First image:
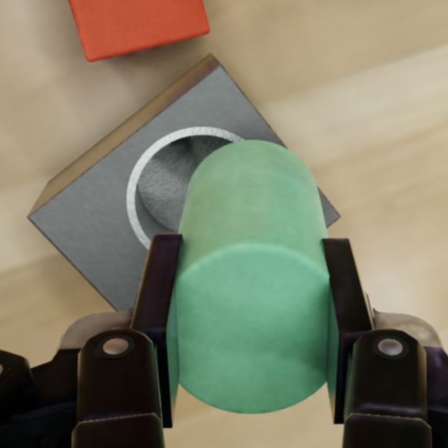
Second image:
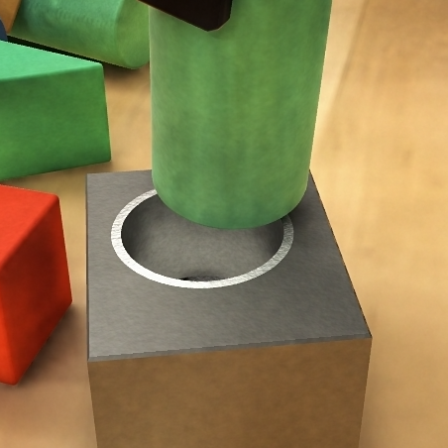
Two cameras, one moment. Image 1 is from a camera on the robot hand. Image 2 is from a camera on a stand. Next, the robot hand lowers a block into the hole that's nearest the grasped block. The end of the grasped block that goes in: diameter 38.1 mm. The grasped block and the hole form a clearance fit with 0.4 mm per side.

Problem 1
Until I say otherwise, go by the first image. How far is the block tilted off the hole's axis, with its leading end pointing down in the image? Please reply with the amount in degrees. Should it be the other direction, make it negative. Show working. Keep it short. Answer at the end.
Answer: Leading end at [253, 202]
50 mm back along its center line: [252, 279]
If it were straight, that would be at [277, 256]
The difference has a component of 22.8 px down in the image
At about 4.15 px/mm, that's 22.8 / 4.15 = 5.5 mm
Its rear end leans asin(5.5 / 50) = 6° that way, so its leading end points up in the image
=> -6
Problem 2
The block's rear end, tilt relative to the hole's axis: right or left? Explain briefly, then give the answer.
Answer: Leading end at [253, 202]
50 mm back along its center line: [252, 279]
If it were straight, that would be at [277, 256]
The difference has a component of 25.0 px left
At about 4.36 px/mm, that's 25.0 / 4.36 = 5.7 mm
Its rear end leans asin(5.7 / 50) = 7° that way, so its leading end points right
=> left
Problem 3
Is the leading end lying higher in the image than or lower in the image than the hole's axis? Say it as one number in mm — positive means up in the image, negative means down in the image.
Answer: 0.5
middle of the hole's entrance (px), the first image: [202, 200]
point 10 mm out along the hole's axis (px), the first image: [204, 209]
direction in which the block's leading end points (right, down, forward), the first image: [-0.07, -0.35, 0.93]
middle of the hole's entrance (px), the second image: [202, 230]
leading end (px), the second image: [229, 176]
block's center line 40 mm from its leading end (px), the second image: [237, 37]
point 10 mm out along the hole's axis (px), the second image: [201, 195]
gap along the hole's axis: 7.0 mm
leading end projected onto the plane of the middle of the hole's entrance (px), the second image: [229, 200]
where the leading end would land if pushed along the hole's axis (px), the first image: [250, 196]
